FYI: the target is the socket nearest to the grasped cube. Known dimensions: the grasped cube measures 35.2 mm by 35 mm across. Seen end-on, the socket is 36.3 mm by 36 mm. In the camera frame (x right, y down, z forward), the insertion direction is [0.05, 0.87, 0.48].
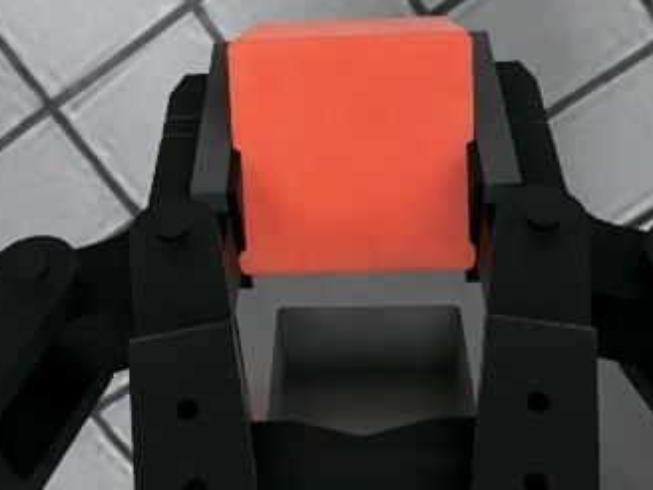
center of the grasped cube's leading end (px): (356,239)
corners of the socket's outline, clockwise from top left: (277,307), (459,304), (483,451), (263,452)
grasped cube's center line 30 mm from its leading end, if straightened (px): (352,80)
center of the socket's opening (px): (370,372)
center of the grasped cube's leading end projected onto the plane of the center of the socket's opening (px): (360,372)
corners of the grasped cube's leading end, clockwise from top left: (262,213), (452,208), (476,272), (239,277)
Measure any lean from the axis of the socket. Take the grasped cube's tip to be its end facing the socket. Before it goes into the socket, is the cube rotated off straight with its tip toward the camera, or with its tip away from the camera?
It's rotated with its tip toward the camera.
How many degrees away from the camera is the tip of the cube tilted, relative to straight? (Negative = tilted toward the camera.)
-20°
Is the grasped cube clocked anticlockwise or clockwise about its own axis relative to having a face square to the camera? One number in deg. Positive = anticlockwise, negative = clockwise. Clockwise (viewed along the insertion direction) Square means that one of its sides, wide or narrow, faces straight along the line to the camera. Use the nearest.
-1
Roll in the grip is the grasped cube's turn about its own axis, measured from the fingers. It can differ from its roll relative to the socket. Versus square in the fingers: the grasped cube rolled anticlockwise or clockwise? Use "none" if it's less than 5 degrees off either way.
none
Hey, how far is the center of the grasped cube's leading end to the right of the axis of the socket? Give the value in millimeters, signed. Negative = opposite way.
-2
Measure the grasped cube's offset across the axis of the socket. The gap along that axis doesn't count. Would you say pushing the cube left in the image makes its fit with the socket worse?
Yes
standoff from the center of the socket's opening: 30 mm
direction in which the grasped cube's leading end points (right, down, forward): [0.04, 0.99, 0.16]
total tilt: 20 degrees
